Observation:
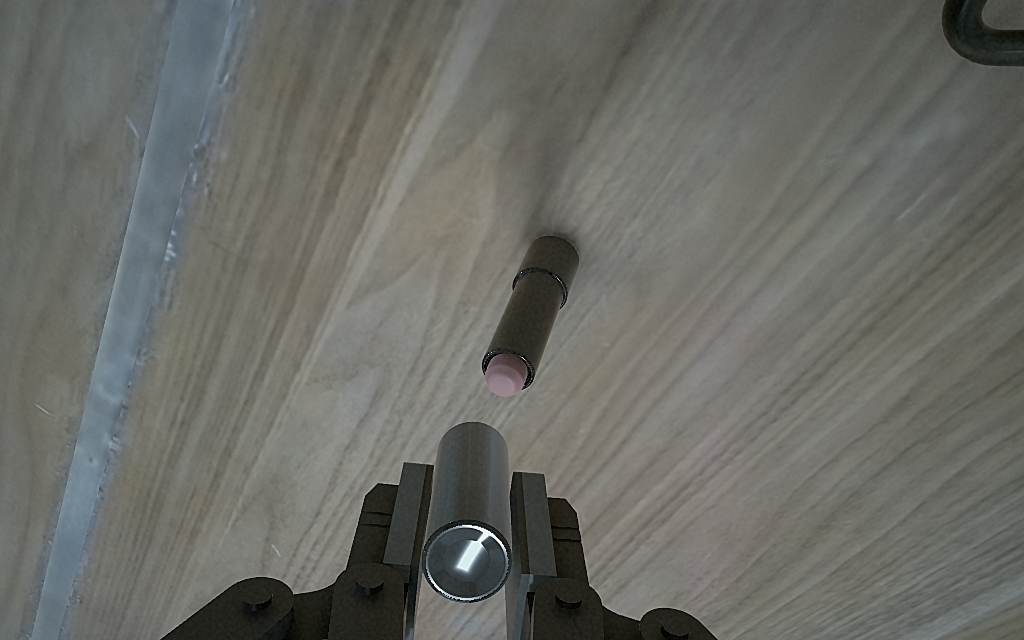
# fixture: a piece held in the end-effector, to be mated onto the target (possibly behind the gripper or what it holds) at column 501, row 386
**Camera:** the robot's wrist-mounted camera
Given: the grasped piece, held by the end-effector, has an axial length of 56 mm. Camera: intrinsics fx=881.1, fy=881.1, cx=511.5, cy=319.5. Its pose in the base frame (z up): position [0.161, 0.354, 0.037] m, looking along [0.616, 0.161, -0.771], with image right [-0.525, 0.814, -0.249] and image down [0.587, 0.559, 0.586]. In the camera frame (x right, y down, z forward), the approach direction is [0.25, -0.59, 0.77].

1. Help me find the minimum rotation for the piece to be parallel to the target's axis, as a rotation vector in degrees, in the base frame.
[-1, 28, 0]

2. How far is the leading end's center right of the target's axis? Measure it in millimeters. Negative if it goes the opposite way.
0

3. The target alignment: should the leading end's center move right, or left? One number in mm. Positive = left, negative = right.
0

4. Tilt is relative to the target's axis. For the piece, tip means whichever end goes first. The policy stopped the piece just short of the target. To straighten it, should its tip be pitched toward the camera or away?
Its tip should be pitched toward the camera.

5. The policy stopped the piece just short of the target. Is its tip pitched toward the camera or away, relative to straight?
Its tip is pitched away from the camera.

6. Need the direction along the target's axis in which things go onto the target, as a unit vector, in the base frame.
[0.00, 0.00, -1.00]

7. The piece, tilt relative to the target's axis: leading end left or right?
left

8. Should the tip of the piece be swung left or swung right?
It should be swung right.

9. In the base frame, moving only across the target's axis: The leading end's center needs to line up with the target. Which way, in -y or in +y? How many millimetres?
0 mm
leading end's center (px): [472, 455]
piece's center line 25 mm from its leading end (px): [470, 496]
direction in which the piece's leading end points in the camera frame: [-0.02, -0.23, 0.97]
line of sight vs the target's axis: 44 degrees
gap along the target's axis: 28 mm
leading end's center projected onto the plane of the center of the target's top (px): [500, 386]
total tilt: 28 degrees
